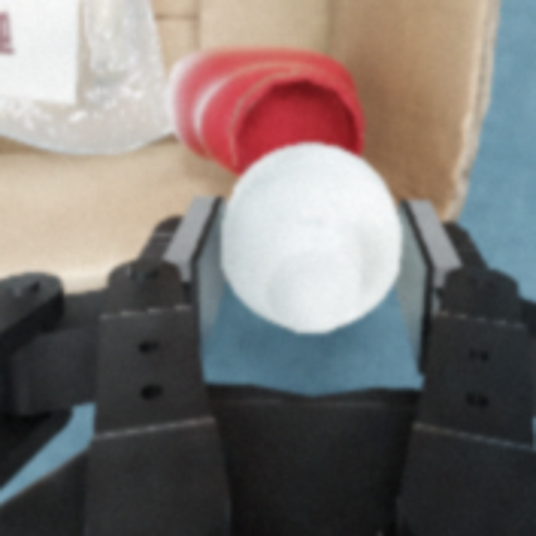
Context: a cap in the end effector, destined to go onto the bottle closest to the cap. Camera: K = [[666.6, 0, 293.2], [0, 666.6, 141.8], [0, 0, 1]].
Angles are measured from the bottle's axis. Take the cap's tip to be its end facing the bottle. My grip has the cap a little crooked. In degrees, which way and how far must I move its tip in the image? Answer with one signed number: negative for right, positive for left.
11°
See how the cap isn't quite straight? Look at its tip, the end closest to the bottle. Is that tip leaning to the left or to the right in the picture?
Right
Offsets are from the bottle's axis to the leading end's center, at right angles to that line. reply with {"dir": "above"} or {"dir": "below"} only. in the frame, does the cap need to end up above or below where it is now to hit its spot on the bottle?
{"dir": "above"}
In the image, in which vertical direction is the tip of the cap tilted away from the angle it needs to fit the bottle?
Up
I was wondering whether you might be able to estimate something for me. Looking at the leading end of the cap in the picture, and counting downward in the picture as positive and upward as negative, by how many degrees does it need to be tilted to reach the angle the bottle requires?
+4°
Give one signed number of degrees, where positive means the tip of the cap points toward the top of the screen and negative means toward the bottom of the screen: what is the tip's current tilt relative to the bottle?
4
